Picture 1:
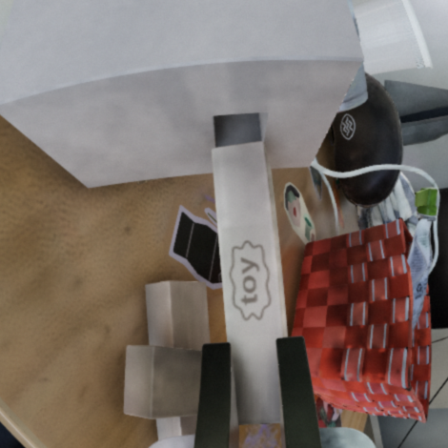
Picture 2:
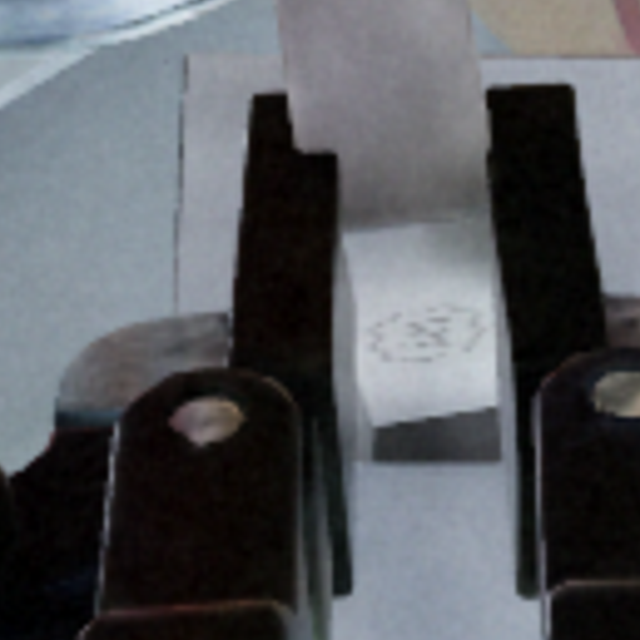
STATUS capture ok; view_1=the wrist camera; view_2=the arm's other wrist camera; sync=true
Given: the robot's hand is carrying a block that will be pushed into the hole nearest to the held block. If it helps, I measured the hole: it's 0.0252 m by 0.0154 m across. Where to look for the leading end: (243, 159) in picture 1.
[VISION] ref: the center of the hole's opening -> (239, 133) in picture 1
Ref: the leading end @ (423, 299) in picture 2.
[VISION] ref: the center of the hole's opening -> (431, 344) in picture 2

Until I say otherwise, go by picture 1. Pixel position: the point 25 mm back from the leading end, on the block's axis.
(251, 240)
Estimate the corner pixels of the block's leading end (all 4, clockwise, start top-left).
(210, 147), (263, 139), (271, 169), (227, 175)
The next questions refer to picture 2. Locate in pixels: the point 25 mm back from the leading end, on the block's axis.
(412, 237)
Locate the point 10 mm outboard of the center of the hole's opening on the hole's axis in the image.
(427, 323)
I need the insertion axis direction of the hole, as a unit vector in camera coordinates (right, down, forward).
[-0.01, 0.30, 0.95]
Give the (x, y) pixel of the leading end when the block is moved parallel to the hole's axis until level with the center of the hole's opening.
(425, 315)
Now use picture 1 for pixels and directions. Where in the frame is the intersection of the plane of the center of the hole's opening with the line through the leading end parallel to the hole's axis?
(241, 138)
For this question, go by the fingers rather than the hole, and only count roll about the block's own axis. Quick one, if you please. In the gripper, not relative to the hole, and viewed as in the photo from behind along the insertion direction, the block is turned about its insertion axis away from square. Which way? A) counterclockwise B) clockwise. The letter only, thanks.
A
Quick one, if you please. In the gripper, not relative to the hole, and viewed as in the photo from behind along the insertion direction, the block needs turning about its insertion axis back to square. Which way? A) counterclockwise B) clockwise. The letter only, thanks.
B
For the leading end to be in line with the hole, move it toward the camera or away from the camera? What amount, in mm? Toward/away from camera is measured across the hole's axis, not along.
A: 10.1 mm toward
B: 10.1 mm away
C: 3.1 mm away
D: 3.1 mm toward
D
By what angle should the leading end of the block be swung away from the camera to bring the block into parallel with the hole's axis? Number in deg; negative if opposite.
0
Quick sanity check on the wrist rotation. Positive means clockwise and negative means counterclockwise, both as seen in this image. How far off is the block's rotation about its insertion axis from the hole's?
-10°
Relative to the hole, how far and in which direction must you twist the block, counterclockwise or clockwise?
Twist it 10° clockwise.
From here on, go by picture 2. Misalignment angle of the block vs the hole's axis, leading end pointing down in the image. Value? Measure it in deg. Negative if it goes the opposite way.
0
